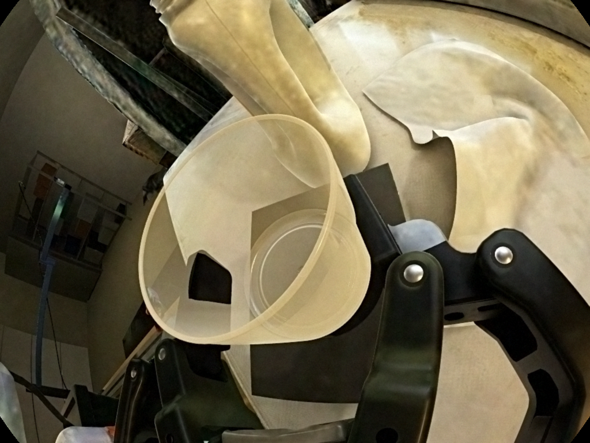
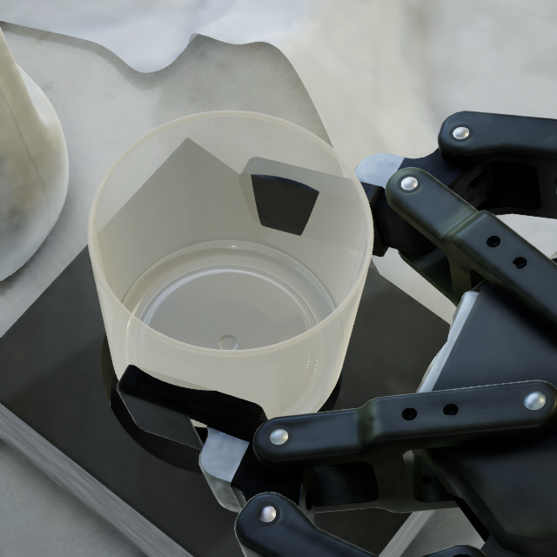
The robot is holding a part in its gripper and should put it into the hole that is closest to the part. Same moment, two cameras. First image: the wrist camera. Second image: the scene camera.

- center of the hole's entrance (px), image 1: (320, 272)
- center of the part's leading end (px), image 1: (304, 272)
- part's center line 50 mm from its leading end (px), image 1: (232, 224)
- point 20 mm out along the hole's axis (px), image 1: (300, 262)
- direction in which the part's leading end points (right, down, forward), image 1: [0.43, 0.43, 0.79]
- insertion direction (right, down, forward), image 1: [0.51, 0.38, 0.77]
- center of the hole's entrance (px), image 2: (222, 358)
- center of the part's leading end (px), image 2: (228, 346)
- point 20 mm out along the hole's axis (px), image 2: (220, 329)
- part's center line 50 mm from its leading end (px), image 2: (230, 248)
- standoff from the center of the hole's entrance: 15.6 mm
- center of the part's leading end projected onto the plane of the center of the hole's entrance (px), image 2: (229, 368)
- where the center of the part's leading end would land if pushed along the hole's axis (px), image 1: (319, 278)
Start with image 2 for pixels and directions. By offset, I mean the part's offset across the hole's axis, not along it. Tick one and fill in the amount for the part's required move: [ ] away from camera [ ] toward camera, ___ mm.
Away from camera, 2.9 mm
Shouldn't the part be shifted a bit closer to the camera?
No
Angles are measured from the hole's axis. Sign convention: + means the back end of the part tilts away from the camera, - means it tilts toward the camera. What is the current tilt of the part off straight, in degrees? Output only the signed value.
+5
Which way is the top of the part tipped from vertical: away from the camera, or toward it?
away
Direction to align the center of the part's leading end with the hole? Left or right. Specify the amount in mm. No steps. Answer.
left, 1.6 mm
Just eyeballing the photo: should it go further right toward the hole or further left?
It should go further left.
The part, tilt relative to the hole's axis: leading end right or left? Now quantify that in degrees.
left, 2°
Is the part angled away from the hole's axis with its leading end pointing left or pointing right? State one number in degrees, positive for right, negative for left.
-2
